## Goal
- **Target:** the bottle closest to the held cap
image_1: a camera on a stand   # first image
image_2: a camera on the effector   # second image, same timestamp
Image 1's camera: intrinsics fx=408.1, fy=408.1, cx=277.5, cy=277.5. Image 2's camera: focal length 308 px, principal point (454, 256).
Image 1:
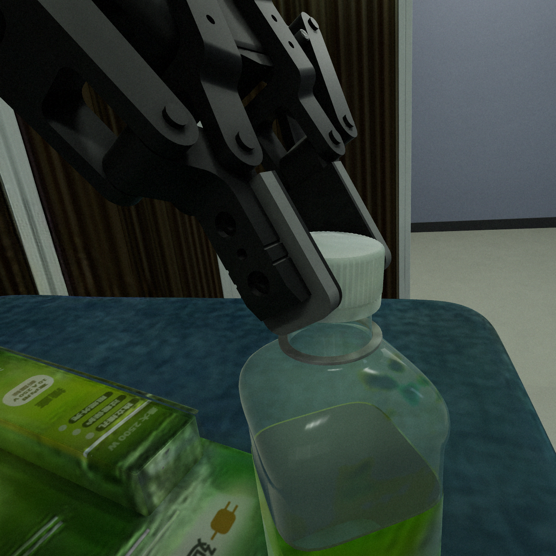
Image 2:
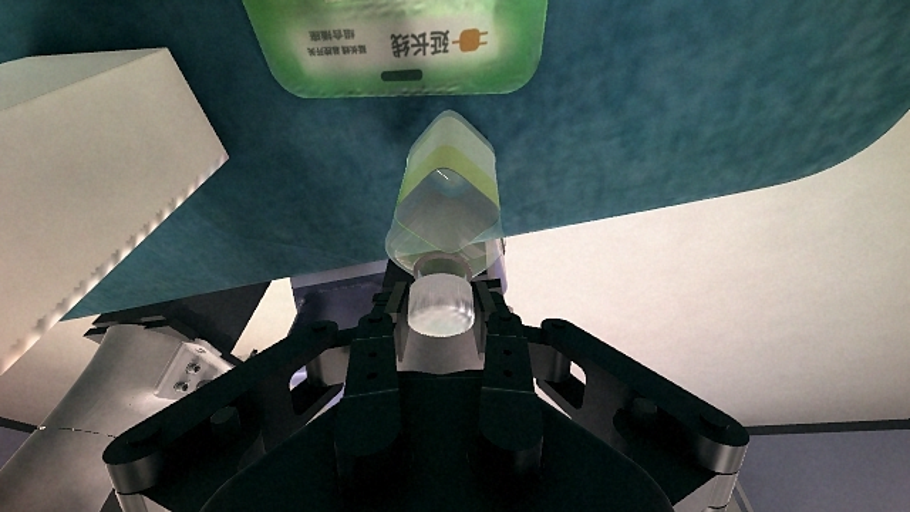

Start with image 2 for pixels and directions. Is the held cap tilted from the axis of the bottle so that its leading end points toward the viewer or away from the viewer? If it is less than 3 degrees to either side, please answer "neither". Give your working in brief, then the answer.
If it were straight, the held cap would be seen about 53° from end-on
It's seen about 57° from end-on
Its rear end leans 57 - 53 = 4° away from the viewer, so its leading end points toward the viewer
Answer: toward
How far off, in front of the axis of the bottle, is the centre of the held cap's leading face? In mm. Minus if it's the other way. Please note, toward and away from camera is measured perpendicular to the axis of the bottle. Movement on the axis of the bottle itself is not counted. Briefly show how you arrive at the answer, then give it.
Image 2: leading end at (441, 291), bottle at (442, 274)
Image 1: leading end at (326, 299), bottle at (329, 333)
Let g be the gap along the axis, d the offset away from image 2's camera, and s the offset to the right in image 2
s ≈ -0.1 mm
In image 2 it looks 8.6 mm out along the axis: 0.76 g + 0.65 d = 8.6
In image 1 it looks 10.1 mm out along the axis: 0.88 g - 0.24 d + 0.41 s = 10.1
Solving: g = 11.5 mm, d = -0.2 mm
Answer: +0.2
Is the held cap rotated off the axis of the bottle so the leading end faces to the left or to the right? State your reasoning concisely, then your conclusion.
Leading end at (441, 291)
10 mm back along its center line: (441, 309)
If it were straight, that would be at (439, 308)
The difference has a component of 1.2 px to the right
At about 2.05 px/mm, that's 1.2 / 2.05 = 0.6 mm
Its rear end leans asin(0.6 / 10) = 3° that way, so its leading end points to the left
Answer: left
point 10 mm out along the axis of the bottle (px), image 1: (327, 304)
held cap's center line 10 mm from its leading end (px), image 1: (327, 268)
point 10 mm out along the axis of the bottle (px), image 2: (441, 289)
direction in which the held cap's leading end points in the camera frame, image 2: [-0.03, -0.77, 0.64]
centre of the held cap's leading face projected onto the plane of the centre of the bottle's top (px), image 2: (442, 274)
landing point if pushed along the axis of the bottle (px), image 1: (328, 333)
